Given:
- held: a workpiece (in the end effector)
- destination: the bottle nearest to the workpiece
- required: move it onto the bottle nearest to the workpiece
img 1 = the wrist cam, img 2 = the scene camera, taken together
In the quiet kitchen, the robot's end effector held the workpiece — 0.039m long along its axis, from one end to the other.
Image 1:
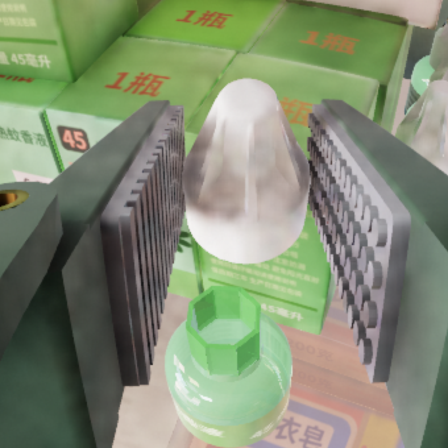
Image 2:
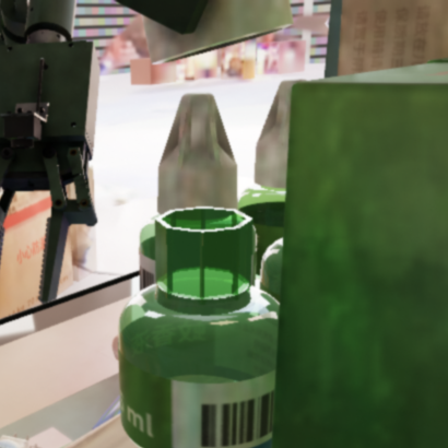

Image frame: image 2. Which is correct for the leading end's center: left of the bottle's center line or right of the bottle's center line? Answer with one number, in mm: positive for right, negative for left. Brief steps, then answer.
Leading end at [220, 46], bottle at [203, 218]
Gap along the axis ≈ 36.5 mm
Pushed straight on, it lands at [217, 228]
Its miss has a component of 14.5 px right
Scale that way ≈ 4.69 px/mm
Offset = 14.5 / 4.69 = 3.1 mm
Final answer: 3.1
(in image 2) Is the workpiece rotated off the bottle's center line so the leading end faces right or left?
Right
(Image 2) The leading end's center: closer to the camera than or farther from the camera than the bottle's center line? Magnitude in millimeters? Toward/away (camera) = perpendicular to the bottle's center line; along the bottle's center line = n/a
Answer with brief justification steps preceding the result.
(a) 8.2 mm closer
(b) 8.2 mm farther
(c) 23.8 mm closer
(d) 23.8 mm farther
Image 2: leading end at [220, 46], bottle at [203, 218]
Image 1: leading end at [245, 210], bottle at [223, 316]
Let g be the gap along the axis, d the offset away from image 2's camera, and s the offset to the right in image 2
s ≈ 3.1 mm
In image 2 it looks 33.0 mm out along the axis: 0.96 g + 0.26 d = 33.0
In image 1 it looks 7.4 mm across the axis (right is positive): -0.98 d - 0.22 s = 7.4
Solving: g = 36.6 mm, d = -8.2 mm
Final answer: a
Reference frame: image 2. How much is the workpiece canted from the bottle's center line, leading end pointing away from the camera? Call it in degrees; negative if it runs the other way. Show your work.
If it were straight, the workpiece would be seen about 89° from end-on
It's seen about 92° from end-on
Its rear end leans 92 - 89 = 3° farther from the camera, so its leading end points closer to the camera
Final answer: -3
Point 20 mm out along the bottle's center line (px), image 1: [219, 273]
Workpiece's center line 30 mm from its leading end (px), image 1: [247, 129]
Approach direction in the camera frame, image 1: [0.01, 0.52, 0.85]
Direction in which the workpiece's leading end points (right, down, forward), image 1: [-0.02, 0.32, 0.95]
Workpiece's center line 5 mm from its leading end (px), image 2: [215, 19]
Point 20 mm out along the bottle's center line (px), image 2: [204, 128]
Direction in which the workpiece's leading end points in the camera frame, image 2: [0.26, 0.94, 0.23]
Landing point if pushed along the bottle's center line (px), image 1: [248, 299]
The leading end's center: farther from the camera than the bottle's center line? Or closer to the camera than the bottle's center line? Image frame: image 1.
Farther
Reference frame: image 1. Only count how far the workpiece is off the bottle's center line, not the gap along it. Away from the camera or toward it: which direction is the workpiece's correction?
Toward the camera.
